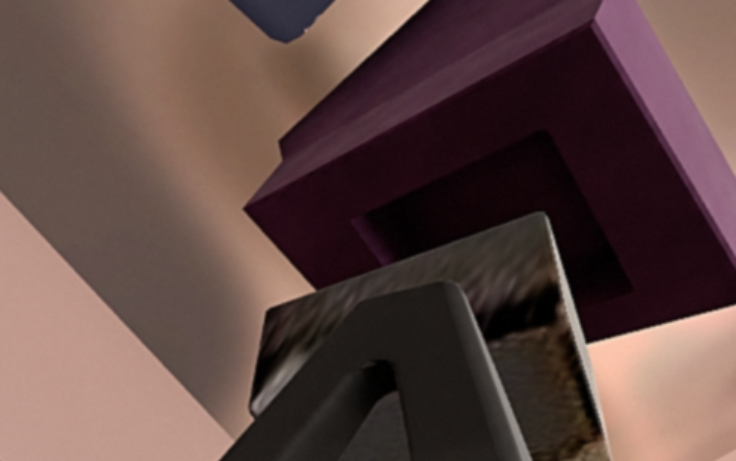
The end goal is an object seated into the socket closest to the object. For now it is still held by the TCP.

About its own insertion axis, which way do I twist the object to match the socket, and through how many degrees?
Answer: Counterclockwise, through 14 degrees.
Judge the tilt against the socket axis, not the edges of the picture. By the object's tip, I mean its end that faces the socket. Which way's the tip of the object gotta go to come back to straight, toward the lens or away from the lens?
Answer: Toward
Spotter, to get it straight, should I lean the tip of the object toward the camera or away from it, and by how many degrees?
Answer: Toward the camera, 9°
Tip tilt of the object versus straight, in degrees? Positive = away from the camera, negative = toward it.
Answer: +9°
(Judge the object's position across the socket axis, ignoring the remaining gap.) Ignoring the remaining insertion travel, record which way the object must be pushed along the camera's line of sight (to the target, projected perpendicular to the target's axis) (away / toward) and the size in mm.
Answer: Away, 6.0 mm
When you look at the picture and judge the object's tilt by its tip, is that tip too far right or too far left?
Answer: The tip is too far left.
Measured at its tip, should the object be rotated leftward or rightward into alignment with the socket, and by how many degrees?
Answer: Rightward, 18°
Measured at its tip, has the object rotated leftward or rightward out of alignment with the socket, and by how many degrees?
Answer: Leftward, 18°
